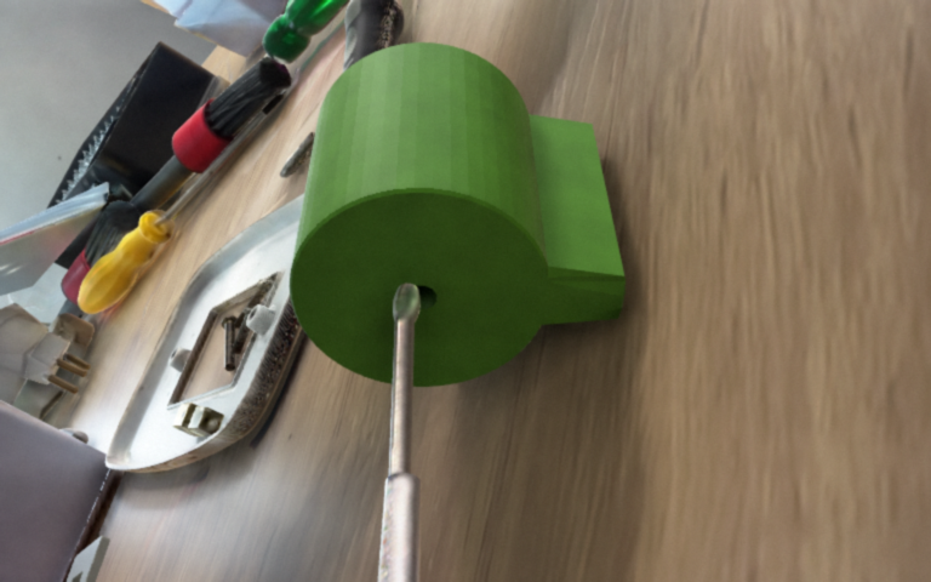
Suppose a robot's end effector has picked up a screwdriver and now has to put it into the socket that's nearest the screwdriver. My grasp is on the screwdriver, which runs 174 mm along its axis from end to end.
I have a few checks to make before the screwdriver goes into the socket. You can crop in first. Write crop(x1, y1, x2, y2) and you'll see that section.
crop(290, 200, 510, 420)
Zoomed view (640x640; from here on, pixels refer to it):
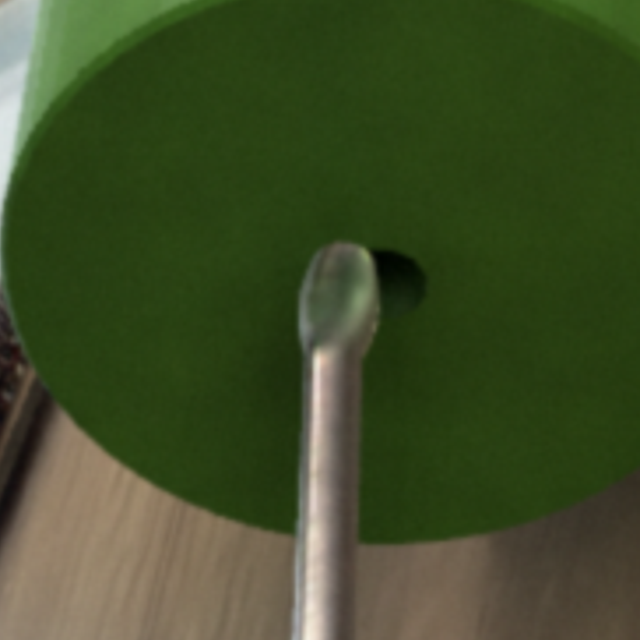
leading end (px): (342, 260)
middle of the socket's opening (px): (379, 285)
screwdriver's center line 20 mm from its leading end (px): (328, 574)
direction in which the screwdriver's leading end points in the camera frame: [0.00, -0.75, 0.66]
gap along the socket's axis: 1.0 mm
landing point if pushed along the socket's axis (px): (342, 248)
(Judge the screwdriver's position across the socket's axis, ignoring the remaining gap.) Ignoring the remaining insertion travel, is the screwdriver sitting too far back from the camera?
No.
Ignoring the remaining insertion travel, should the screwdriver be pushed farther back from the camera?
Yes.
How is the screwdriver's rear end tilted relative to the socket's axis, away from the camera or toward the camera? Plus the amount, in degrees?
away, 8.2 deg
